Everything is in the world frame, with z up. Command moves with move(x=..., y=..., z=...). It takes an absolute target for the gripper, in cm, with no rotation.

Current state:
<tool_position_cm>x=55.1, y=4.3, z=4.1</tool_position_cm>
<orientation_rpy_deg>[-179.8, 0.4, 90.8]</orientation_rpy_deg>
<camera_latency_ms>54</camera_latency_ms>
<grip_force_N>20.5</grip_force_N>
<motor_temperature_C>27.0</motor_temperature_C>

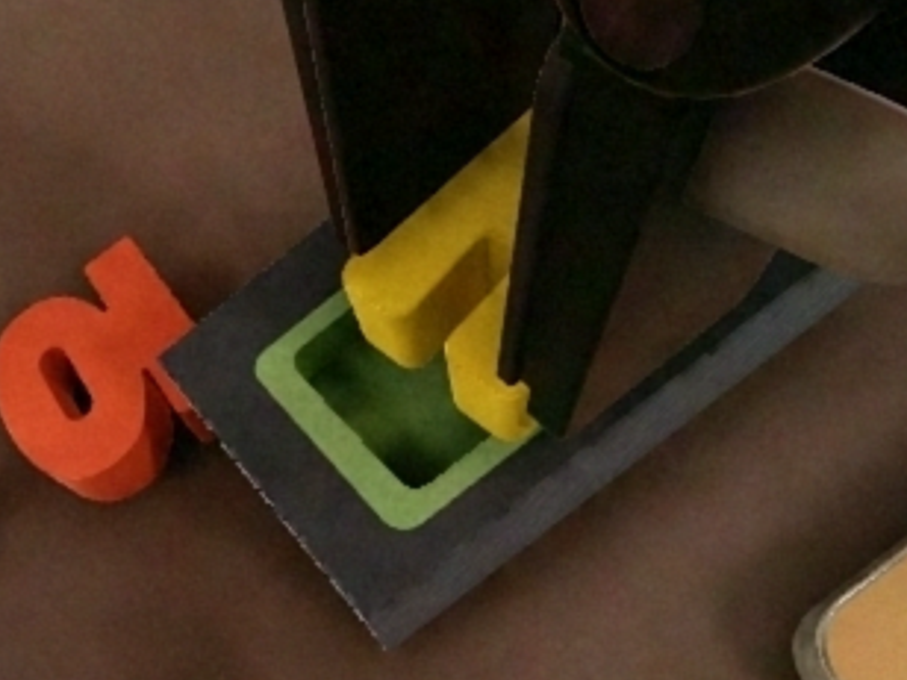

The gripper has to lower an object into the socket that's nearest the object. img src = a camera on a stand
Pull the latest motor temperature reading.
27.0 C
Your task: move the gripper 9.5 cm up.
move(x=55.1, y=4.3, z=13.6)
